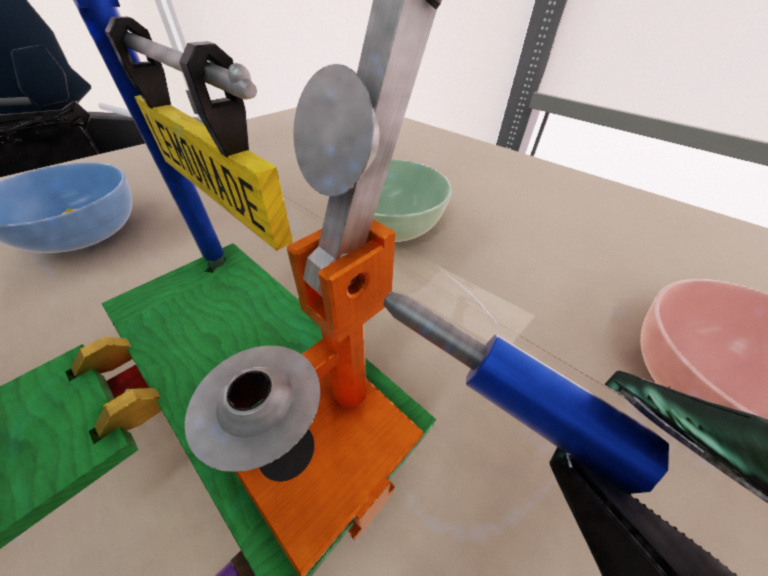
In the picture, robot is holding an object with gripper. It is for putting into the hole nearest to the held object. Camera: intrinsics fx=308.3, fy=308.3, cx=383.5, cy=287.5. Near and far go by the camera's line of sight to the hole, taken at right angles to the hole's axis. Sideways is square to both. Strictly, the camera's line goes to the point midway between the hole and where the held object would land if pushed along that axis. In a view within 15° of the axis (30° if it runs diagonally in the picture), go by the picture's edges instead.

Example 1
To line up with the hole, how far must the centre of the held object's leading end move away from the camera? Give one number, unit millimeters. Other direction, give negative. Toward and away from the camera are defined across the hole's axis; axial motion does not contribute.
5.9

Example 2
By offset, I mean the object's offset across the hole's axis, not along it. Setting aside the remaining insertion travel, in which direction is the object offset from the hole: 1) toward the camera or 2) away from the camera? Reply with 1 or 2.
1

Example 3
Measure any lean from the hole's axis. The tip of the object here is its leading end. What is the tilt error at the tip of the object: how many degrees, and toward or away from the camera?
14° toward the camera
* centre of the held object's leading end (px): (386, 297)
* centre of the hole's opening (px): (358, 285)
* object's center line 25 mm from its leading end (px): (483, 360)
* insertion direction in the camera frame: [-0.72, -0.51, 0.46]
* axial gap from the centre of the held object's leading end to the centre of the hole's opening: 11.9 mm
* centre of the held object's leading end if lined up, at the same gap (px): (391, 309)
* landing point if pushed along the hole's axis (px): (352, 272)
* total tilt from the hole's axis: 14°
